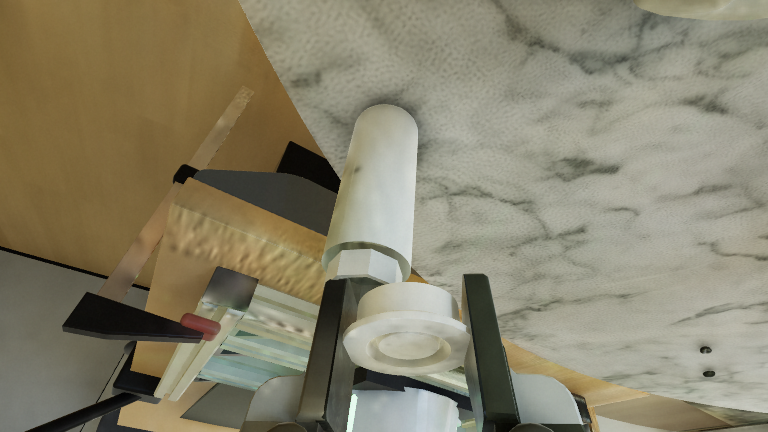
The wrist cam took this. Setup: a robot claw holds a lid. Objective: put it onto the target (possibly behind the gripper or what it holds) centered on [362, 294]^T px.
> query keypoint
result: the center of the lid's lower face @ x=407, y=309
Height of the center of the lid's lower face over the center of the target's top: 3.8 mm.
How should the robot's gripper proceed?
Tilt the lid's back end 3 degrees left and 3 degrees to the far side, pivoting on its leading end. Move the lid 14 mm left and 1 mm to the far side. Then guide it straight on.
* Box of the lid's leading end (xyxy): [358, 281, 458, 332]
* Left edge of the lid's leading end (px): x=358, y=306
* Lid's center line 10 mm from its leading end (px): x=408, y=343
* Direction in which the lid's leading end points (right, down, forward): [0.03, -0.72, 0.69]
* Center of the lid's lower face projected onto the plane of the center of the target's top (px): x=408, y=297
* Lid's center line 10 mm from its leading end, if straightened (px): x=405, y=343
